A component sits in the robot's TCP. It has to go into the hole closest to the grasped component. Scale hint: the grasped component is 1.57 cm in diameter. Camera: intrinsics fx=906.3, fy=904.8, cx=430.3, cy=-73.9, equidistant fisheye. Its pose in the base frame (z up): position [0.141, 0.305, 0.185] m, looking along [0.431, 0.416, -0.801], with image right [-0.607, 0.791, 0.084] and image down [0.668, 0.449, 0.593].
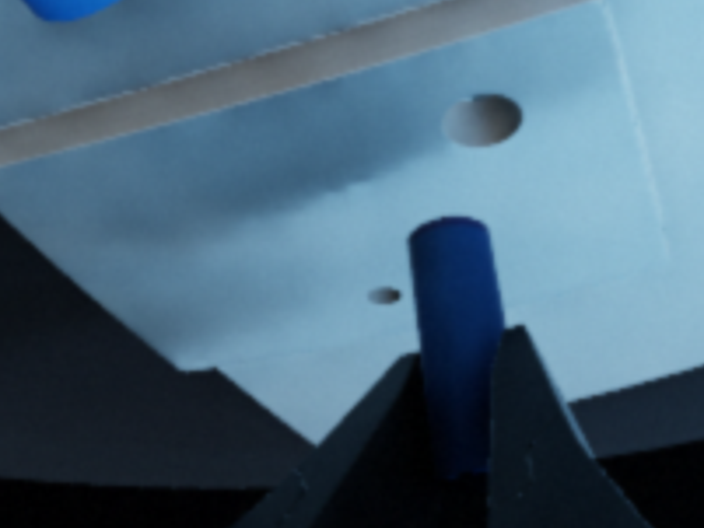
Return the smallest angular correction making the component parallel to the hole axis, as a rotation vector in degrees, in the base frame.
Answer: [4, -2, 0]

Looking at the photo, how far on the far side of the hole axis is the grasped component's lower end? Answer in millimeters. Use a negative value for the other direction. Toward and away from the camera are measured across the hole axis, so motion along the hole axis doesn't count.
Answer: +1

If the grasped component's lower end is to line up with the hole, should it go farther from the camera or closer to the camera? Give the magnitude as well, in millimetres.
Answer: Closer, 1 mm

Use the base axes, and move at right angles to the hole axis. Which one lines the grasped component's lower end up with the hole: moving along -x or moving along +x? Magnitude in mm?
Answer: -x, 8 mm

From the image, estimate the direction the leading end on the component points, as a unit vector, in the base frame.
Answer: [-0.04, -0.07, -1.00]

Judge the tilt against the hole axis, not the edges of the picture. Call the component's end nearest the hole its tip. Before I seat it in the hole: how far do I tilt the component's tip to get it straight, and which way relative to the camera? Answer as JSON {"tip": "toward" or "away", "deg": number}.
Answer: {"tip": "away", "deg": 4}

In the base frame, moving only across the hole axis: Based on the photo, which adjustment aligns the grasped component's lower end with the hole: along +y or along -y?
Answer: +y

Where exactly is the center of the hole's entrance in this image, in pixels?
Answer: x=482, y=122

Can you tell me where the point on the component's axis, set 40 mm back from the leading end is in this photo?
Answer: x=477, y=433

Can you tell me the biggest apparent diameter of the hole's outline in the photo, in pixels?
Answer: 81 px

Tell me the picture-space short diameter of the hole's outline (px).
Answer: 52 px

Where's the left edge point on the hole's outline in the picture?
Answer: x=442, y=127

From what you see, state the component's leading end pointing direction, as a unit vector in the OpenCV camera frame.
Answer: [-0.11, -0.65, 0.76]

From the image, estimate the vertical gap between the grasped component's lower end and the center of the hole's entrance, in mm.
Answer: 26 mm

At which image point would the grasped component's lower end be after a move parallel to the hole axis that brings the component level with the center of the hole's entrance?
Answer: x=435, y=132
